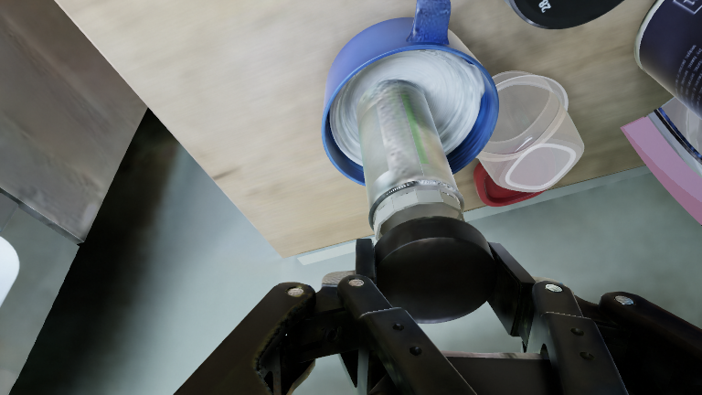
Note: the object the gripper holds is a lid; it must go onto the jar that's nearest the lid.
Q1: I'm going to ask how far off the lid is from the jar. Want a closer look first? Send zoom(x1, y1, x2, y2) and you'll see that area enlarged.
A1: zoom(260, 110, 520, 370)
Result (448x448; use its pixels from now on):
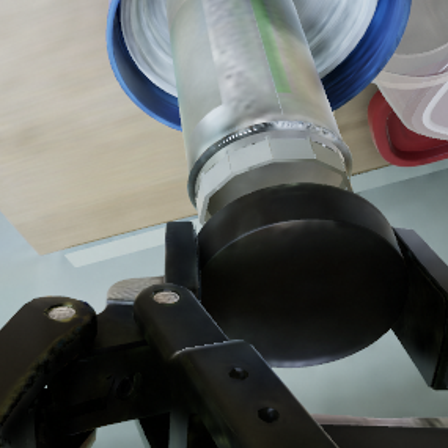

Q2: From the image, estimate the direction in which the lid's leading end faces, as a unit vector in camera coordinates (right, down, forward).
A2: [0.01, -0.58, 0.82]

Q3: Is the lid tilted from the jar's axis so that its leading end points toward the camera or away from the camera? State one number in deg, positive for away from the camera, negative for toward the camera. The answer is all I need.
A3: 14

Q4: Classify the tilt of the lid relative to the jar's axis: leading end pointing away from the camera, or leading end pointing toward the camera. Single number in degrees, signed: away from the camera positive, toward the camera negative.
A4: 14

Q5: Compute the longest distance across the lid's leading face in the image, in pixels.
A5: 209 px

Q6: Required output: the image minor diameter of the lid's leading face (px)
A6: 147 px

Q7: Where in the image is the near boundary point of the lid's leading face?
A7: (272, 185)

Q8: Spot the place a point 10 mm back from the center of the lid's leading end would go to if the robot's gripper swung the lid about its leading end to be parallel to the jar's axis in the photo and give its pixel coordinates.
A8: (300, 300)

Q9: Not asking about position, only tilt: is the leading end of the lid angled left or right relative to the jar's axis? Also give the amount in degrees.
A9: Right, 1°

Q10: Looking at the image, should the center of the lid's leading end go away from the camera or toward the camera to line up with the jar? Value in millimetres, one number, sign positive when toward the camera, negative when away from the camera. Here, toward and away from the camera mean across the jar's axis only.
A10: -12.3

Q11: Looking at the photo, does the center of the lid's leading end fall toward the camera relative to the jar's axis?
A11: Yes

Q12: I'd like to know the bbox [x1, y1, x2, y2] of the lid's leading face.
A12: [188, 182, 396, 331]

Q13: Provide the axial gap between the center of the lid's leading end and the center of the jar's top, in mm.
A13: 25.4 mm

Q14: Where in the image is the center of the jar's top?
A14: (275, 208)

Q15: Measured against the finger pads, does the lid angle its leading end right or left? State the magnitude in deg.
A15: Left, 1°

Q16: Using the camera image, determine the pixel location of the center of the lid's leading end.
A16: (290, 263)
